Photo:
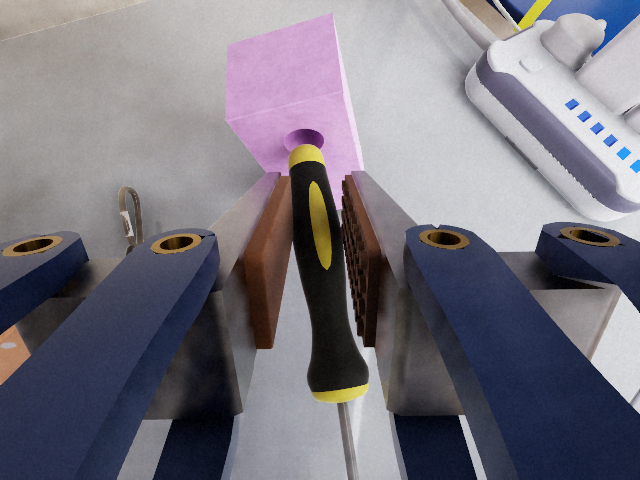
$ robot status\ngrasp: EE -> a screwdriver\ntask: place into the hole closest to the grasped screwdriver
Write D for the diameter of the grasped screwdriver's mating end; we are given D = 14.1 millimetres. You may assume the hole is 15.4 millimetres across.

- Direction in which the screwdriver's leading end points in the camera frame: [-0.14, -0.93, 0.35]
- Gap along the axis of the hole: 4 mm
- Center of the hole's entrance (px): (304, 142)
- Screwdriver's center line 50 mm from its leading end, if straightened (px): (314, 281)
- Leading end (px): (304, 150)

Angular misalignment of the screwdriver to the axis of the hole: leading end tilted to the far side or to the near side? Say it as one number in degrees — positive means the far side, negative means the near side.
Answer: 1

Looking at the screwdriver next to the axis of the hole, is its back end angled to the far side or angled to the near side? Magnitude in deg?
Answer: Near side, 1°
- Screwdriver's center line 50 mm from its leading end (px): (323, 279)
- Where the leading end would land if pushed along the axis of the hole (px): (303, 142)
